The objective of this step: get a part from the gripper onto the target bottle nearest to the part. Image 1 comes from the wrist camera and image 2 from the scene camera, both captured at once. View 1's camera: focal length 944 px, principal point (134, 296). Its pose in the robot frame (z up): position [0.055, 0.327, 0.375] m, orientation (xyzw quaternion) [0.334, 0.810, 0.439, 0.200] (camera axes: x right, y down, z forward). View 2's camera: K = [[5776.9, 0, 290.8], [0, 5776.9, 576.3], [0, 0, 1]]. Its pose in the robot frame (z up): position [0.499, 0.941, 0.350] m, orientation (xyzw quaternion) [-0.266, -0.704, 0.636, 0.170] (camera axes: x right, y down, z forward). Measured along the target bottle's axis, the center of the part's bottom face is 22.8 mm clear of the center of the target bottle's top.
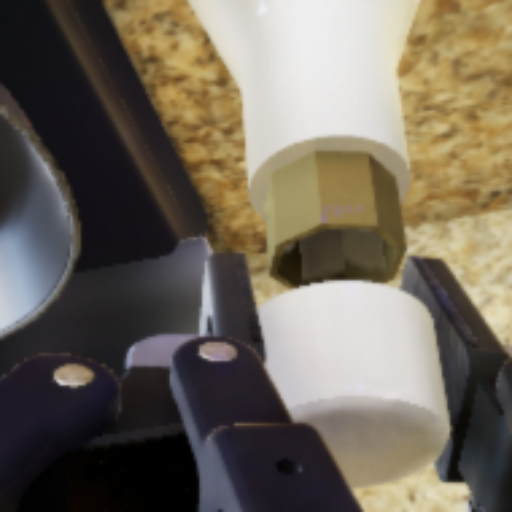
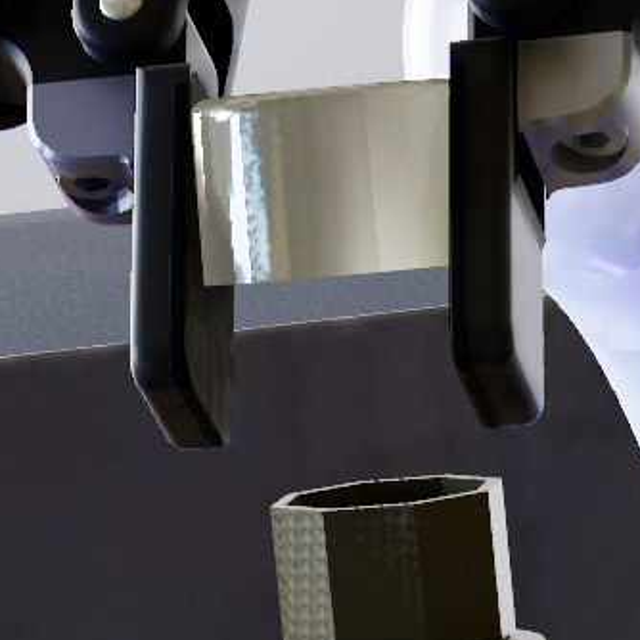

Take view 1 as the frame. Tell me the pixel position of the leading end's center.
(334, 338)

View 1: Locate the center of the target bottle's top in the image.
(336, 263)

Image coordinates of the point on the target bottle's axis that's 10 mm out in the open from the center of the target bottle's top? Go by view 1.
(341, 309)

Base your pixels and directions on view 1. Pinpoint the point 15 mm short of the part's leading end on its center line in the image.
(344, 421)

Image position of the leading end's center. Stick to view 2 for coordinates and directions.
(343, 273)

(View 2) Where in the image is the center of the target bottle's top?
(386, 492)

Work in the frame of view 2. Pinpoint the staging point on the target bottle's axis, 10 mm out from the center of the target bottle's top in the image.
(377, 399)

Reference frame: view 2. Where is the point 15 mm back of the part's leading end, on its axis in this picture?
(330, 134)

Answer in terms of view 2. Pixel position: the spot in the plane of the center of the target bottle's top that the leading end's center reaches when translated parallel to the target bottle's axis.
(363, 481)

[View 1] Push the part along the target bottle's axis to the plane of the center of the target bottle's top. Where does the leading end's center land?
(323, 224)

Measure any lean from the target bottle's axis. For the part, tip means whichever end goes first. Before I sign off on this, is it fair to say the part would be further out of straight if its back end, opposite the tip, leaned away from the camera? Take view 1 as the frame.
No

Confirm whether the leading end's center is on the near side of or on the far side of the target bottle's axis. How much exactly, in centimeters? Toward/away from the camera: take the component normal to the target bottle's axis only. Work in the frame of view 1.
Near side, 1.22 cm

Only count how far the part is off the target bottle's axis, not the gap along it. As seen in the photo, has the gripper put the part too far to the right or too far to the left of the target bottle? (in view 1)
It has put it too far to the left.

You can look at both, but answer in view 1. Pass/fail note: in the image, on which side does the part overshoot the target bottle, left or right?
Left

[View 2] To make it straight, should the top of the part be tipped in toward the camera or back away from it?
It should be tipped 4 degrees in toward the camera.

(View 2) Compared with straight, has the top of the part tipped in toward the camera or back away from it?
It has tipped 4 degrees back away from the camera.
